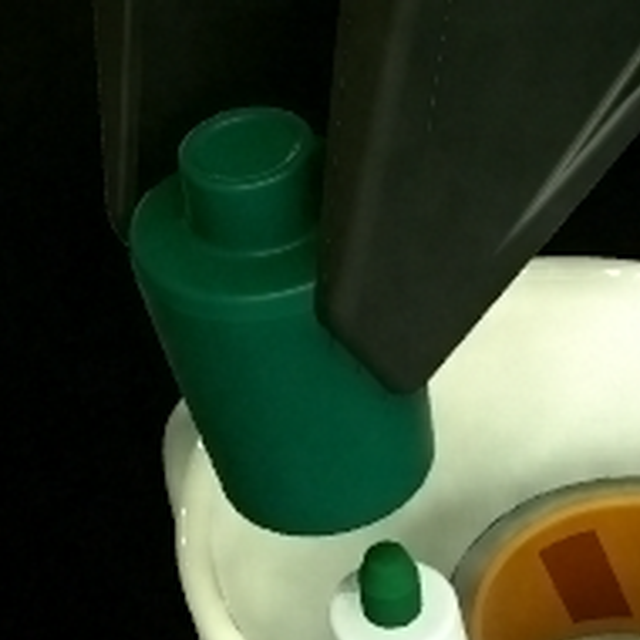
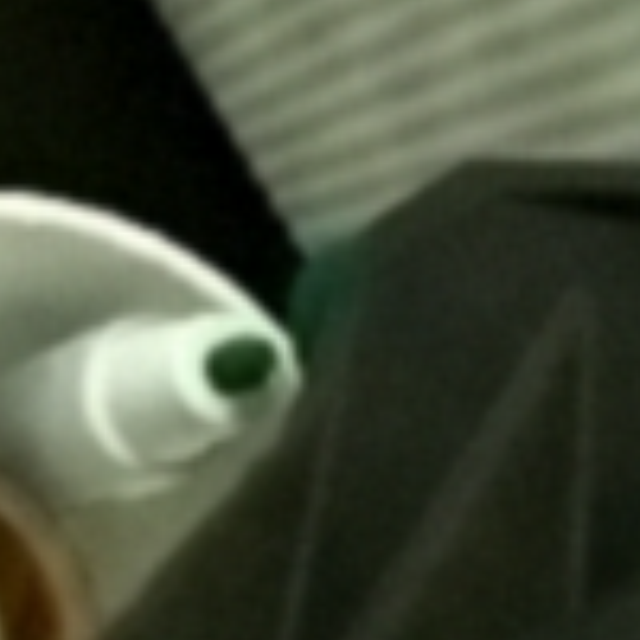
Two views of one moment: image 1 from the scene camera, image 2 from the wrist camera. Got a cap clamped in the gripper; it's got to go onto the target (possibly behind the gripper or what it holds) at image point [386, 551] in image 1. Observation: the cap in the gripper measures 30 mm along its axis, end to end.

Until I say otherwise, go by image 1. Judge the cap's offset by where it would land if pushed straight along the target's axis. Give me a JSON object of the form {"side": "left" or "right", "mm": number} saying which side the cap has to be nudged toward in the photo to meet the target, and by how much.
{"side": "right", "mm": 4.3}
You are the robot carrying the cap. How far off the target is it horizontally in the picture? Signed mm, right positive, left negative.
-4.3 mm
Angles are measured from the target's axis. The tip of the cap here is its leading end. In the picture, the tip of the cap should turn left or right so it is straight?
left
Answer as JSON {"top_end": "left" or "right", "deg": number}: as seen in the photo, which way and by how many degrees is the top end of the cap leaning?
{"top_end": "left", "deg": 9}
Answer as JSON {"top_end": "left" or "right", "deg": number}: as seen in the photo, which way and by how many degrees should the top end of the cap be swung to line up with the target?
{"top_end": "right", "deg": 9}
